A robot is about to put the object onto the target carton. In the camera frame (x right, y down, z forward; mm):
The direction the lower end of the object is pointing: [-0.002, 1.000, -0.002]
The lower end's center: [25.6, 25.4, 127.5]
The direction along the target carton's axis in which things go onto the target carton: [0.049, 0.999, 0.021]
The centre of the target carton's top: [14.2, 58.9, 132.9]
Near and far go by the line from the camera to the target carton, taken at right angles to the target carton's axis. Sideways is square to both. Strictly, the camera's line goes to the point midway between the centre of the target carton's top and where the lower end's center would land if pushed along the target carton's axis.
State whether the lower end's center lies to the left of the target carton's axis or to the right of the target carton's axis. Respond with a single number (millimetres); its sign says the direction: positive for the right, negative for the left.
13.6

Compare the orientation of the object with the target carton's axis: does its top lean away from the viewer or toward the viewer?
away

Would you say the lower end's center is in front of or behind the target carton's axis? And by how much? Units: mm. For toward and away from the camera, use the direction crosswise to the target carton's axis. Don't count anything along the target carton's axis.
2.8 mm in front

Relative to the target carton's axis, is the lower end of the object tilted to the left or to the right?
left
